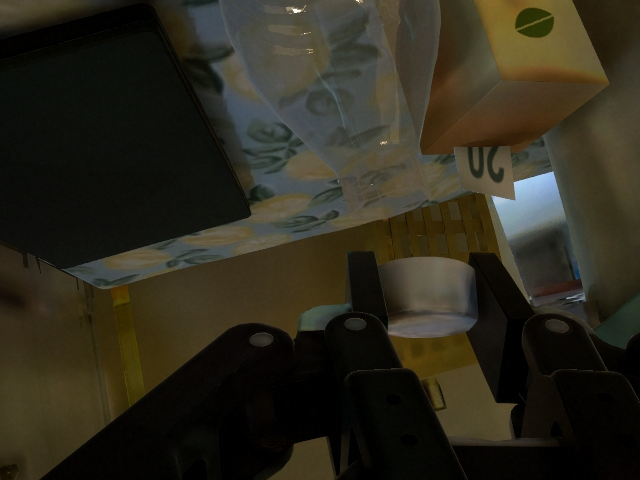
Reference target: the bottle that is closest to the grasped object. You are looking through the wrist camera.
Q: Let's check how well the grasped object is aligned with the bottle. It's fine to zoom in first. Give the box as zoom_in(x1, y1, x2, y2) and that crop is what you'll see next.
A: zoom_in(270, 180, 490, 400)
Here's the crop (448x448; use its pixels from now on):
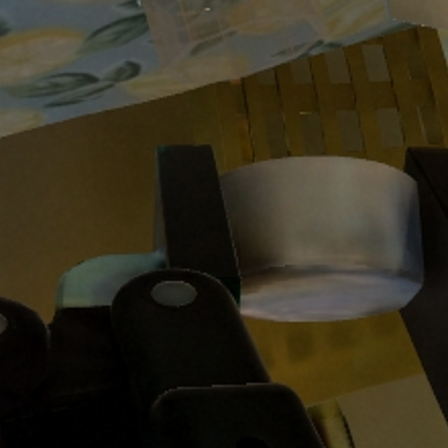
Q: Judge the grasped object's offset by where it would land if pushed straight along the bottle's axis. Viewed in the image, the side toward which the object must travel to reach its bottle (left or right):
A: Left
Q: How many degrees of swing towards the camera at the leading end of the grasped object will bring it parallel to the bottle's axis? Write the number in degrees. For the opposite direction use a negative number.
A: 8.2
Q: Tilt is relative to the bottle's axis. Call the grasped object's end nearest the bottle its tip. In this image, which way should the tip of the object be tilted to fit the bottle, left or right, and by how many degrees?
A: Left, 13.1 degrees
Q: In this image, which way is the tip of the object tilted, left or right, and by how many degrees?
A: Right, 13.1 degrees
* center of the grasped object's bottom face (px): (307, 191)
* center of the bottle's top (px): (245, 51)
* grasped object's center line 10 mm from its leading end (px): (311, 266)
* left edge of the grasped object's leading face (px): (198, 198)
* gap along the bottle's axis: 20 mm
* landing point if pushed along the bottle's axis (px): (263, 46)
